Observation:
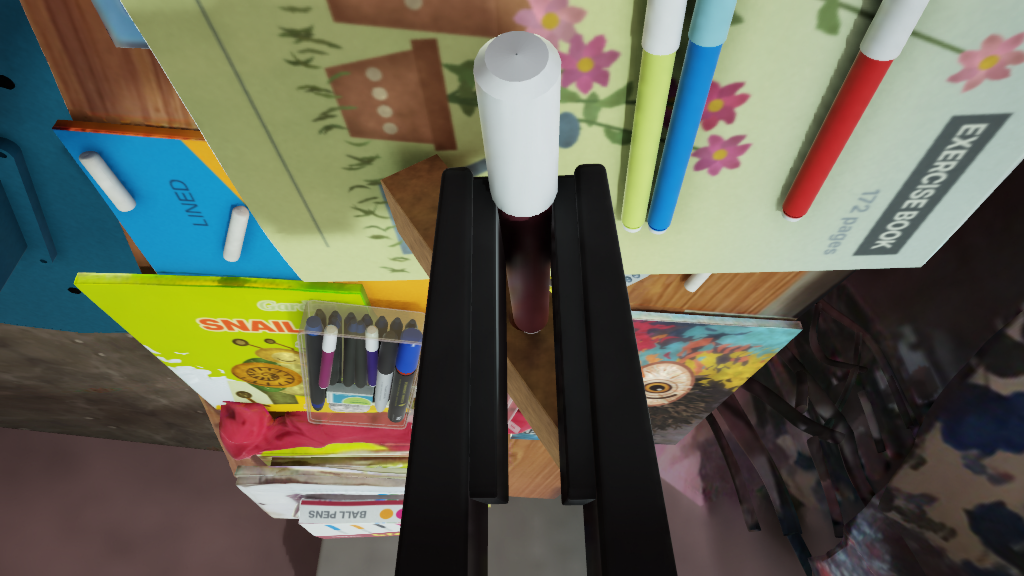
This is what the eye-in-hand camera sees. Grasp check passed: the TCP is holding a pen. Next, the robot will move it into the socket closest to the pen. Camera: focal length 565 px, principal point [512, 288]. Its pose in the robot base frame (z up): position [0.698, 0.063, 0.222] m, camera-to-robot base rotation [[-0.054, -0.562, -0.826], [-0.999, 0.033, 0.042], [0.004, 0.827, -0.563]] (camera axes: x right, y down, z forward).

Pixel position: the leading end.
[531, 322]
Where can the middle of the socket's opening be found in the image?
[527, 315]
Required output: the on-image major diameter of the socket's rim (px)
38 px
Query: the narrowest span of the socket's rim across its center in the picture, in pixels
32 px
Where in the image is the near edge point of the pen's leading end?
[532, 335]
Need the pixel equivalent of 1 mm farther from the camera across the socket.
3.5
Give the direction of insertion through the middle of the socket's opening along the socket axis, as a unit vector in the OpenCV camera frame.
[0.05, 0.56, 0.83]
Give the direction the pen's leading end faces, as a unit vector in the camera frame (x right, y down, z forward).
[0.05, 0.35, 0.94]
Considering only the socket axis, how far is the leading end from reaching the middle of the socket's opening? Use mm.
2.2 mm
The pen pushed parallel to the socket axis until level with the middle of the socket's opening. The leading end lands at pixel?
[531, 327]
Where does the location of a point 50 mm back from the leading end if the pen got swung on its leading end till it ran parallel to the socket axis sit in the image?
[523, 164]
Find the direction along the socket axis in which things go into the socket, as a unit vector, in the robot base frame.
[-1.00, 0.00, 0.00]
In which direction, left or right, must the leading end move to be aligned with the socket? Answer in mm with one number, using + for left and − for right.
0.9
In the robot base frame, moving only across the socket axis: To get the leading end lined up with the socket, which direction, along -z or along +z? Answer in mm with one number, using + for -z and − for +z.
3.4
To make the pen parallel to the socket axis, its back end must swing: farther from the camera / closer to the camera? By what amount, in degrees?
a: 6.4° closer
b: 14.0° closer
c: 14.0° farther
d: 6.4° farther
c
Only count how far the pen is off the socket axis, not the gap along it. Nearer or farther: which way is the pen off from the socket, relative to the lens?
Nearer
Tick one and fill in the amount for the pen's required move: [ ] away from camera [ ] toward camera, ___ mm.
Away from camera, 3.4 mm
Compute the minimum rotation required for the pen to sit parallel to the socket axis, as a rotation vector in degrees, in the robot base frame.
[0, 14, 0]
